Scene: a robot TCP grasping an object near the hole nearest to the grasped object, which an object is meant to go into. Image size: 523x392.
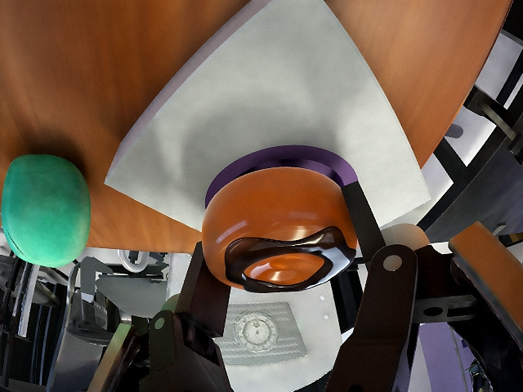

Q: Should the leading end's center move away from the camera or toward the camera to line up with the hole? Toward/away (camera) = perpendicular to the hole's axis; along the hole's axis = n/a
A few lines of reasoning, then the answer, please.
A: Leading end at [276, 215], hole at [283, 206]
Gap along the axis ≈ 13.5 mm
Pushed straight in, it lands at [272, 190]
Its miss has a component of 16.6 px toward the camera
Scale that way ≈ 1.33 px/mm
Offset = 16.6 / 1.33 = 12.5 mm
Answer: Away
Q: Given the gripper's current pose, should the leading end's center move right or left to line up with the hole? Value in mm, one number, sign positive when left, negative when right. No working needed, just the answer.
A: -4.0
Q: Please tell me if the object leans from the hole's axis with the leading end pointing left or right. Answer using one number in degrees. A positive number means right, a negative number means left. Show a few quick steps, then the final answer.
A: Leading end at [276, 215]
20 mm back along its center line: [282, 257]
If it were straight, that would be at [282, 257]
The difference has a component of 0.1 px left
At about 2.65 px/mm, that's 0.1 / 2.65 = 0.0 mm
Its back end leans asin(0.0 / 20) = 0° that way
Answer: 0
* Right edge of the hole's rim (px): [345, 195]
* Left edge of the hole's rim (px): [222, 215]
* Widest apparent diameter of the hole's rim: 126 px
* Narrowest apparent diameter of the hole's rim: 78 px
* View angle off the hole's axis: 53°
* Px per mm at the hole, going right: 2.0
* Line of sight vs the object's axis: 54°
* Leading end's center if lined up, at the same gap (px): [287, 229]
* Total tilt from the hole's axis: 1°
